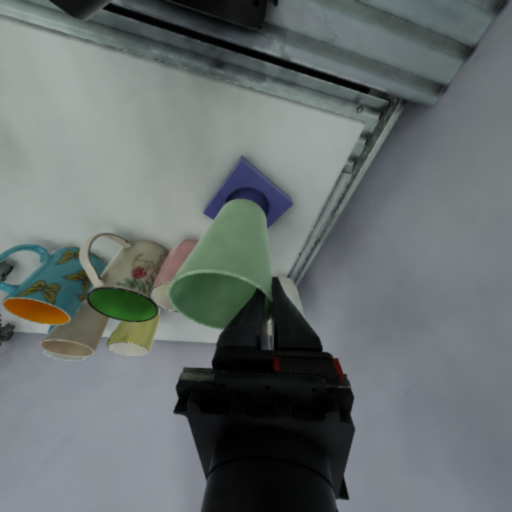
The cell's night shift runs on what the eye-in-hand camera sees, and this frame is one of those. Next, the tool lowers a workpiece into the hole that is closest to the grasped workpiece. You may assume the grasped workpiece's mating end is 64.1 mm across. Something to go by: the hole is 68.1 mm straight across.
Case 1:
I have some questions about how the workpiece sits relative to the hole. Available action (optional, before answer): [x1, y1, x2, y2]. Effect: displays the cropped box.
[160, 150, 370, 360]
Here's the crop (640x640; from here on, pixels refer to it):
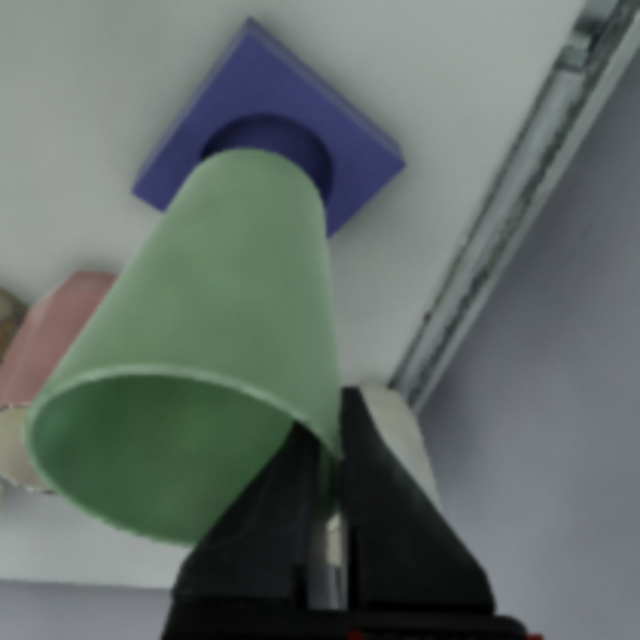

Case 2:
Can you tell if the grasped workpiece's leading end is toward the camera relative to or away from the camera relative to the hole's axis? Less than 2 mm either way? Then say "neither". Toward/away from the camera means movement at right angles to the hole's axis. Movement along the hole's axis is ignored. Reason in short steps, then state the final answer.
Leading end at (253, 211), hole at (265, 179)
Gap along the axis ≈ 45.5 mm
Pushed straight in, it lands at (255, 159)
Its miss has a component of 19.7 px toward the camera
Scale that way ≈ 1.83 px/mm
Offset = 19.7 / 1.83 = 10.8 mm
=> Toward

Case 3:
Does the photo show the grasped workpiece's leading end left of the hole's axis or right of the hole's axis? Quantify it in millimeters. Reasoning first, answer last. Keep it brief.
Leading end at (253, 211), hole at (265, 179)
Gap along the axis ≈ 45.5 mm
Pushed straight in, it lands at (255, 159)
Its miss has a component of 11.0 px left
Scale that way ≈ 2.04 px/mm
Offset = 11.0 / 2.04 = 5.4 mm
=> 5.4 mm left

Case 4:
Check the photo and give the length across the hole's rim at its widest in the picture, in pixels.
137

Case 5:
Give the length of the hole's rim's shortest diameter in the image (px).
122

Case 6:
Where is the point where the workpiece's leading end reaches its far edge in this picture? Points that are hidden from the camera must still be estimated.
(253, 266)

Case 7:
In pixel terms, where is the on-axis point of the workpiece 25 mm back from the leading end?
(244, 246)

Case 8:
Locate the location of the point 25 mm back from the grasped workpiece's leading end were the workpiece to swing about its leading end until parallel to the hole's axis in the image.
(252, 246)

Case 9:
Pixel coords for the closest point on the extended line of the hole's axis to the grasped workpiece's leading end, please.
(265, 232)
